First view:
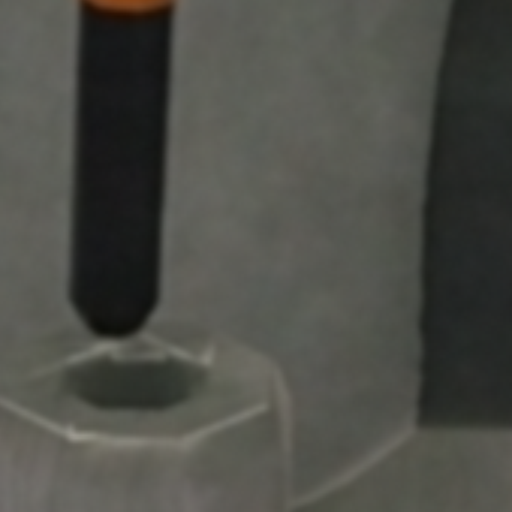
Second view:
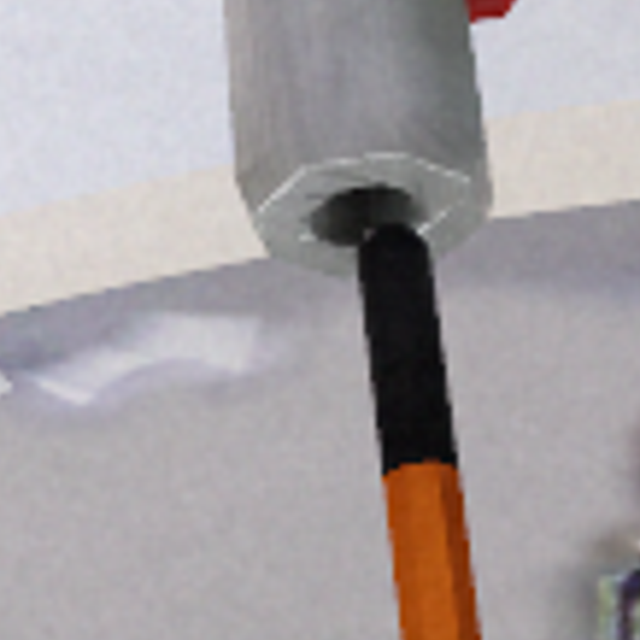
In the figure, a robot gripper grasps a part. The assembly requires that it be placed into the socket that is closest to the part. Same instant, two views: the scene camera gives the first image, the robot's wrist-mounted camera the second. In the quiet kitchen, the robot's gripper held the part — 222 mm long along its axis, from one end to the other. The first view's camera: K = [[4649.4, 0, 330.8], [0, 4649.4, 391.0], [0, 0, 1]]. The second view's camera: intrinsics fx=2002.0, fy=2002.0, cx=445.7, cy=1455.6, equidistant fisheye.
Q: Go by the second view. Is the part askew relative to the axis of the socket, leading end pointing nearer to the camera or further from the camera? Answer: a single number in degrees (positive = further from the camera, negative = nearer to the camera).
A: -2
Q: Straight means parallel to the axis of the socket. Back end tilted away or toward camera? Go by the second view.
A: away
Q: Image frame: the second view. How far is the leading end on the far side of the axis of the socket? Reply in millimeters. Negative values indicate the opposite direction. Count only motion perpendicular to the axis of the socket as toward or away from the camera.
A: -1.9
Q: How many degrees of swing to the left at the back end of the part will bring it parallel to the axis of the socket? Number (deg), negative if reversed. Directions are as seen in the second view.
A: 1
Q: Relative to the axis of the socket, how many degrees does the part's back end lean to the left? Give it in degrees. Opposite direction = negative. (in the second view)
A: -1
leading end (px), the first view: (113, 329)
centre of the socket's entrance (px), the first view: (134, 377)
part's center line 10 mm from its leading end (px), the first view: (118, 210)
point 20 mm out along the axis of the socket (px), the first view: (134, 137)
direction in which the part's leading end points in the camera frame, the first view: [-0.06, 0.90, 0.43]
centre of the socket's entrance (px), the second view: (369, 219)
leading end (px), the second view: (389, 231)
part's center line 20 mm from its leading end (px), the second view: (412, 407)
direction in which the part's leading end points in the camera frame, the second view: [-0.11, -0.99, -0.05]
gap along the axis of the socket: 3.0 mm
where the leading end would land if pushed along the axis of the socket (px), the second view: (387, 207)
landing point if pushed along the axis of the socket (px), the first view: (113, 365)
